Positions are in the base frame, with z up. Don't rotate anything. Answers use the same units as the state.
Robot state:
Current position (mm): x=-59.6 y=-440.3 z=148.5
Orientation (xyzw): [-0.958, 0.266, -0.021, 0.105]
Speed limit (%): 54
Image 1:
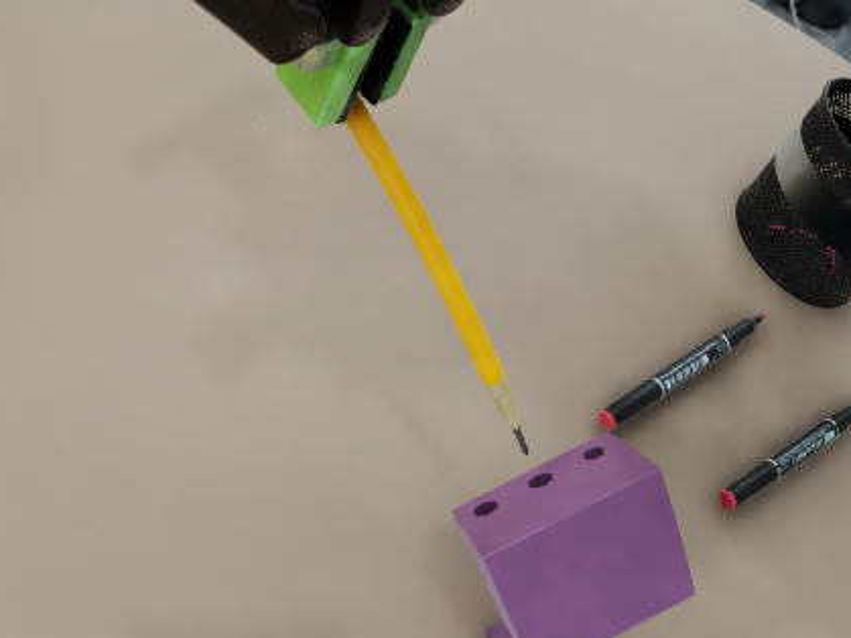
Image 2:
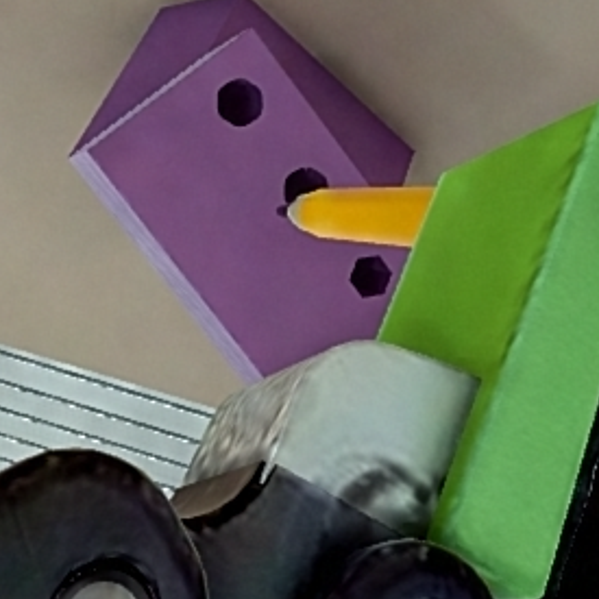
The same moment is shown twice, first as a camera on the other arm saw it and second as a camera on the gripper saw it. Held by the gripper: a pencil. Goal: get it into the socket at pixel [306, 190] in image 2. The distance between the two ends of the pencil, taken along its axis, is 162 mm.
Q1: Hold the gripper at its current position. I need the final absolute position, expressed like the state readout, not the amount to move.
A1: x=-59.6 y=-440.3 z=148.5
